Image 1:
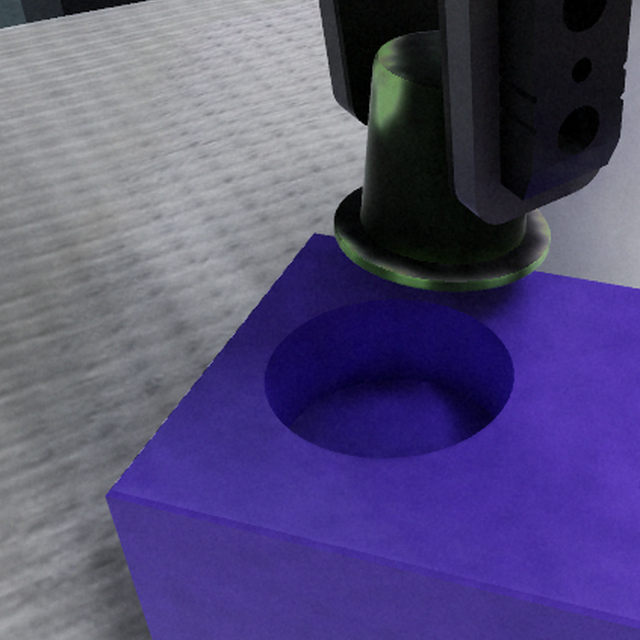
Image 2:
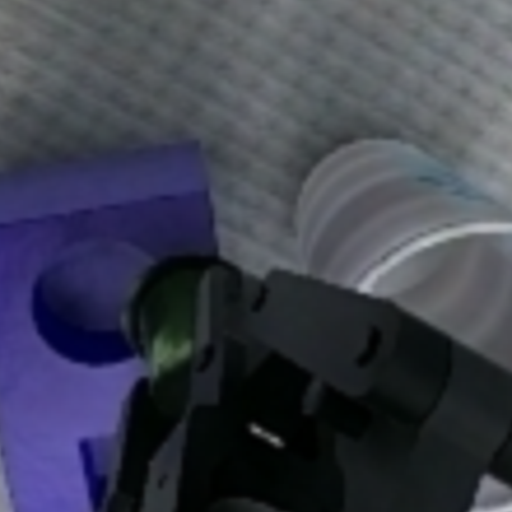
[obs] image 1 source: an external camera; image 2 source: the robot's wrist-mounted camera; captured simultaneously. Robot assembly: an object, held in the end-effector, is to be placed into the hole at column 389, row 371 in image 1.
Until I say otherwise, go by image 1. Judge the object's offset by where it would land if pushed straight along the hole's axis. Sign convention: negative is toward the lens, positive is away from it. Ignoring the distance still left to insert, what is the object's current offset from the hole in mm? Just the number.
21.8

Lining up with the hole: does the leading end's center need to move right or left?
left

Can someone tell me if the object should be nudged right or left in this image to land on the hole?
It should be nudged left.

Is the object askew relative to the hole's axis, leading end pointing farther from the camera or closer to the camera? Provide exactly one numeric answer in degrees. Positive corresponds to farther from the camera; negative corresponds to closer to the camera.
-1

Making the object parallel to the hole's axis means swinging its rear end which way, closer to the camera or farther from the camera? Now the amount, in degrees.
1° closer

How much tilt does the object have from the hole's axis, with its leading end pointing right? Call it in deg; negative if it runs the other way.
-5

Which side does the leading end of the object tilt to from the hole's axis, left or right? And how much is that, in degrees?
5° left
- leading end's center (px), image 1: (442, 233)
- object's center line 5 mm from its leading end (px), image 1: (444, 205)
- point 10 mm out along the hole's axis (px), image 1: (387, 316)
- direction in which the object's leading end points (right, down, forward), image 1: [-0.09, 0.78, 0.62]
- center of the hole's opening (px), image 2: (100, 303)
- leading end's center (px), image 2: (189, 310)
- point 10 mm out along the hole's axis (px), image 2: (98, 323)
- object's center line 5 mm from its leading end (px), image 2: (191, 322)
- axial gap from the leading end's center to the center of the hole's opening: 10.3 mm
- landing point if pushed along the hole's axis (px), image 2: (187, 290)
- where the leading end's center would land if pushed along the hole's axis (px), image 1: (442, 286)
